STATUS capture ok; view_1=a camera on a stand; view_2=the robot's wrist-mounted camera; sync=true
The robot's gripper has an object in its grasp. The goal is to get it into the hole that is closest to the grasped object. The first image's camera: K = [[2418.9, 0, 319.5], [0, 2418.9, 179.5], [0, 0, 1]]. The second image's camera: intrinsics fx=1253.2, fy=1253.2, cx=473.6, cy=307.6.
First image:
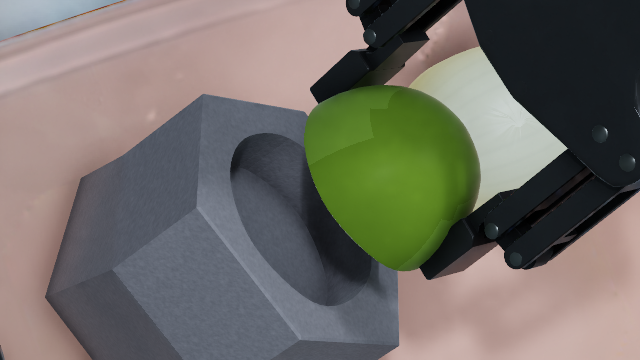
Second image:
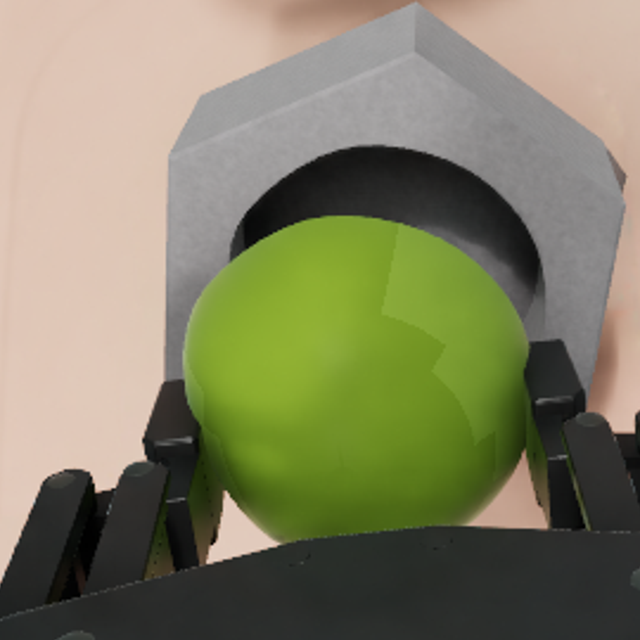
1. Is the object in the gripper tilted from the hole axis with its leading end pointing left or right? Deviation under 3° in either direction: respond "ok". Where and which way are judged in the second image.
ok
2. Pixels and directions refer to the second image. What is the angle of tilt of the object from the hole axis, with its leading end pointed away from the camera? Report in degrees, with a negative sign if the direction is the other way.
+1
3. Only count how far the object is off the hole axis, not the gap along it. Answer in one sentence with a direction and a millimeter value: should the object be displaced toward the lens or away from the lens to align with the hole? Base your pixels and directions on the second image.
It should be displaced 2.1 mm toward the lens.
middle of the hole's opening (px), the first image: x=303, y=219
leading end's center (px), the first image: x=375, y=185
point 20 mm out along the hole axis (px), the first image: x=355, y=182
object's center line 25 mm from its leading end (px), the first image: x=442, y=138
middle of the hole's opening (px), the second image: x=387, y=300
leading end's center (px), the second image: x=361, y=380
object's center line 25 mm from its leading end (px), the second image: x=352, y=468
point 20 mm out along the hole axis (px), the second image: x=384, y=357
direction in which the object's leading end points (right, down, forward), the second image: [-0.03, -0.43, 0.90]
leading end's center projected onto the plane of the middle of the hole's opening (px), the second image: x=367, y=310
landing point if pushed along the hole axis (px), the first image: x=312, y=229
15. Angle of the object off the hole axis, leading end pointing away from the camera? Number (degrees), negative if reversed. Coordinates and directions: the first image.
+1
